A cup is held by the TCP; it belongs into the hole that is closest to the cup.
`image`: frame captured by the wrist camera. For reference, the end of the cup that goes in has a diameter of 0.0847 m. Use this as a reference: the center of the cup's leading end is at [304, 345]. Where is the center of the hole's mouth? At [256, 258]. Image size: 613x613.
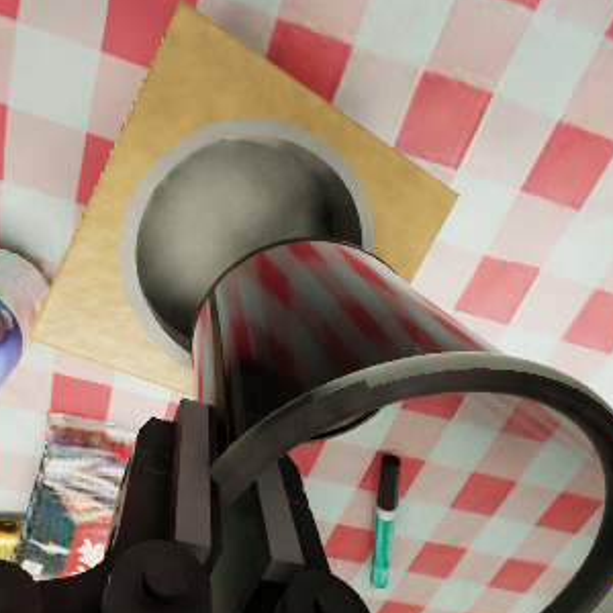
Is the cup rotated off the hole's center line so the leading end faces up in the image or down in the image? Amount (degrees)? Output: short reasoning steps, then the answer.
Leading end at [304, 345]
50 mm back along its center line: [343, 427]
If it were straight, that would be at [376, 406]
The difference has a component of 18.5 px down in the image
At about 3.25 px/mm, that's 18.5 / 3.25 = 5.7 mm
Its back end leans asin(5.7 / 50) = 7° that way, so its leading end points up in the image
=> up, 7°
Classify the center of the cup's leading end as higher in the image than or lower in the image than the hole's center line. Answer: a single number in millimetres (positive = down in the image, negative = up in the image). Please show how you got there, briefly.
Leading end at [304, 345], hole at [256, 258]
Gap along the axis ≈ 15.5 mm
Pushed straight in, it lands at [288, 332]
Its miss has a component of 76.3 px down in the image
Scale that way ≈ 2.48 px/mm
Offset = 76.3 / 2.48 = 30.8 mm
=> 30.8
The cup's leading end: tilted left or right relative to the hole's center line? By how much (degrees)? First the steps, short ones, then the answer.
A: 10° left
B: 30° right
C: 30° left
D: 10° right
Leading end at [304, 345]
50 mm back along its center line: [343, 427]
If it were straight, that would be at [376, 406]
The difference has a component of 29.7 px left
At about 3.27 px/mm, that's 29.7 / 3.27 = 9.1 mm
Its back end leans asin(9.1 / 50) = 10° that way, so its leading end points right
=> D
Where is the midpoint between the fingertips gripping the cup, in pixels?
[208, 465]
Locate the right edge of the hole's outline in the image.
[362, 253]
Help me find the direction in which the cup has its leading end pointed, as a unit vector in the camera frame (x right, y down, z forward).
[-0.10, -0.39, 0.92]
